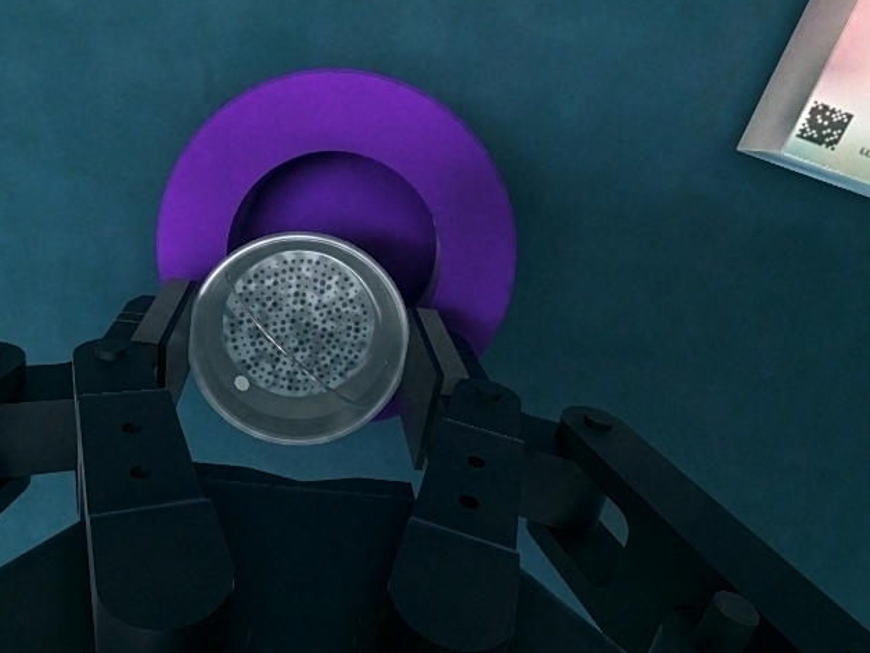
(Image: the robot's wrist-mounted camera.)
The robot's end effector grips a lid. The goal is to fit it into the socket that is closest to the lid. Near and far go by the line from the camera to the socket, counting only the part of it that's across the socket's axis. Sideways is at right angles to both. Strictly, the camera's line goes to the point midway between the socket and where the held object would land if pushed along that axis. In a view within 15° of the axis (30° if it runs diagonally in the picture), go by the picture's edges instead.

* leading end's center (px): (299, 325)
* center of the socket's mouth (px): (332, 261)
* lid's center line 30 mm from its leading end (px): (300, 365)
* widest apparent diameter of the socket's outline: 215 px
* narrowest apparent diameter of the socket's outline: 209 px
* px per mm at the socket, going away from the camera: 3.9
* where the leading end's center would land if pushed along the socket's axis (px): (300, 322)
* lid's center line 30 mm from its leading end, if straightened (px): (278, 368)
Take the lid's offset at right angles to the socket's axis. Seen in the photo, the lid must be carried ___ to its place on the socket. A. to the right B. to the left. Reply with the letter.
A
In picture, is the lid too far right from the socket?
No
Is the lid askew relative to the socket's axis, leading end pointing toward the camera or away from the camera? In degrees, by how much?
away, 5°
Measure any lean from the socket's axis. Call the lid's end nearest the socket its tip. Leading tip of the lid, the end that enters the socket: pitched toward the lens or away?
Away
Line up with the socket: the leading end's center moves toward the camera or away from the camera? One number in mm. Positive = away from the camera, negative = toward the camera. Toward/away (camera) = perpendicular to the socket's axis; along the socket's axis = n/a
-18.0
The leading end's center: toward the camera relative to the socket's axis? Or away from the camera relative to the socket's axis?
away
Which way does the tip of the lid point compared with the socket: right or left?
Left
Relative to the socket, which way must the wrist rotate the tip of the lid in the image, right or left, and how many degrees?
Right, 7 degrees
